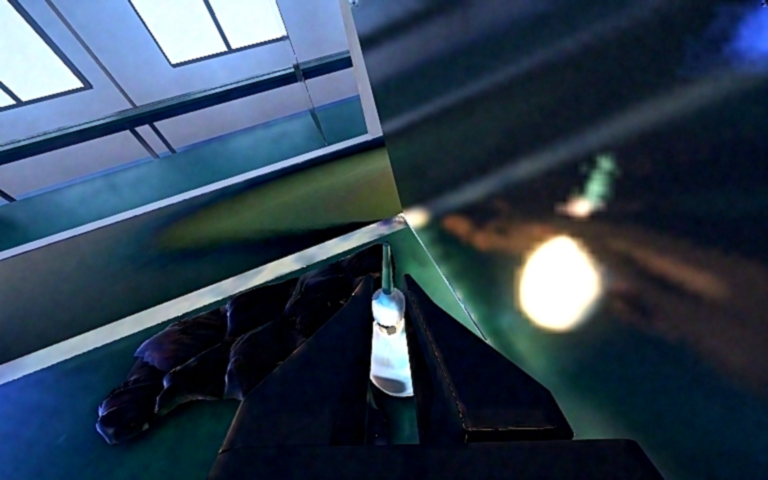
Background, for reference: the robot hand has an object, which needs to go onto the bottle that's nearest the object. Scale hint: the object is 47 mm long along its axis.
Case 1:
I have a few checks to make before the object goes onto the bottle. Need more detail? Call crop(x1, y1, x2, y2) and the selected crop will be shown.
crop(330, 240, 440, 350)
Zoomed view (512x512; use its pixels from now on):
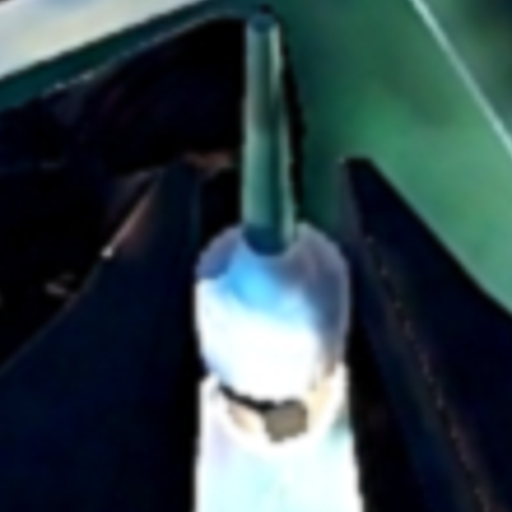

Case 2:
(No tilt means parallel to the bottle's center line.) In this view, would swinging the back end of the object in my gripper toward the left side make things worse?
No

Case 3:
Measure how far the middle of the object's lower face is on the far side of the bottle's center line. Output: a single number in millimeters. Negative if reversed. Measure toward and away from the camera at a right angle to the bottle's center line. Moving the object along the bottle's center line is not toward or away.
-0.5

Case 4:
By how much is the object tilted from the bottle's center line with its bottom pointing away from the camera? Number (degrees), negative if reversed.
3

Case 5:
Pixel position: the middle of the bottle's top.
(266, 358)

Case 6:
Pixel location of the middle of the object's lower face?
(273, 331)

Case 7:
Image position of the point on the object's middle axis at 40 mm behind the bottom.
(263, 80)

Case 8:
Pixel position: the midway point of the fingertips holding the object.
(268, 202)

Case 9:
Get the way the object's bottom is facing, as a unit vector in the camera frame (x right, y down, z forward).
[0.03, 0.72, 0.69]

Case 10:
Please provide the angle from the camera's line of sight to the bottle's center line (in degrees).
30 degrees

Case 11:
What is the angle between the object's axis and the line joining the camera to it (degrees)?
29 degrees

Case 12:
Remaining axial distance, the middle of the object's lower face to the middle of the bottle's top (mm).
5.6 mm

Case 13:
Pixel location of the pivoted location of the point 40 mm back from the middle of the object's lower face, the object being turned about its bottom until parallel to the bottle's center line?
(189, 81)

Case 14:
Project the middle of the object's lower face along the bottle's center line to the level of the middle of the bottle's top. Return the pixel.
(282, 357)
